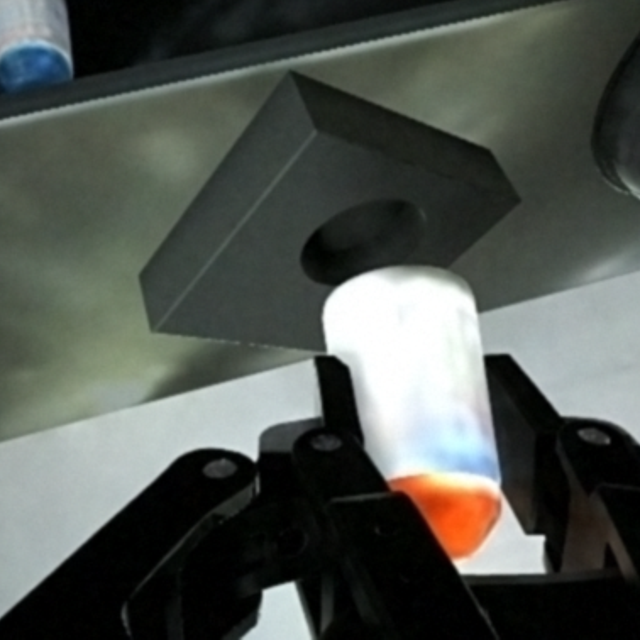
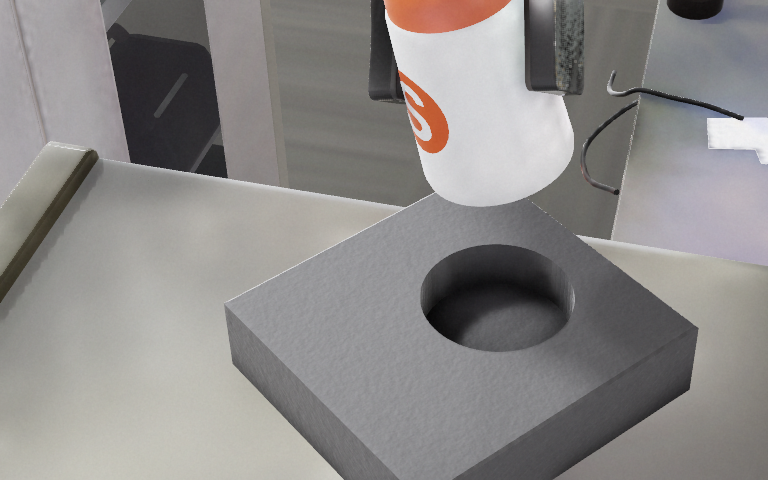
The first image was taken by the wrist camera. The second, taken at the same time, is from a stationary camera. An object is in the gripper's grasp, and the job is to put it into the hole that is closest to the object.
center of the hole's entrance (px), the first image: x=363, y=245
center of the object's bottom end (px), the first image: x=396, y=304
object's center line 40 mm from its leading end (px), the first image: x=421, y=470
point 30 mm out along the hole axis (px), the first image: x=403, y=335
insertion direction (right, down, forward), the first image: [-0.27, -0.78, 0.56]
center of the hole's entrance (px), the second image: x=497, y=296
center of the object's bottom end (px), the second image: x=500, y=158
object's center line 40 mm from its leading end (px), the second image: x=459, y=14
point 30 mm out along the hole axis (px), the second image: x=499, y=199
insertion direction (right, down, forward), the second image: [0.03, 0.74, 0.67]
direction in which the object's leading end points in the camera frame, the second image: [0.27, 0.74, 0.62]
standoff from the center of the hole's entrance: 29 mm
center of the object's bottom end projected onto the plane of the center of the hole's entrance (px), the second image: x=497, y=252
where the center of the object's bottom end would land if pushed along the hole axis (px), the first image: x=355, y=212
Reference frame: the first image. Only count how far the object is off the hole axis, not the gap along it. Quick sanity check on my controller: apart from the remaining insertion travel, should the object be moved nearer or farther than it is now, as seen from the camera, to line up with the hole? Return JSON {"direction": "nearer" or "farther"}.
{"direction": "farther"}
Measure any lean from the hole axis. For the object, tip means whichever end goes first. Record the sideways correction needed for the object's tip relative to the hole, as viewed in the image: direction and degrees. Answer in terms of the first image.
Left, 13°
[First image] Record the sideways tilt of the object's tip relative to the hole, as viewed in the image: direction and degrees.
Right, 13°
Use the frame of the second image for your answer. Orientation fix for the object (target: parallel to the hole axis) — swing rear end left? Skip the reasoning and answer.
no
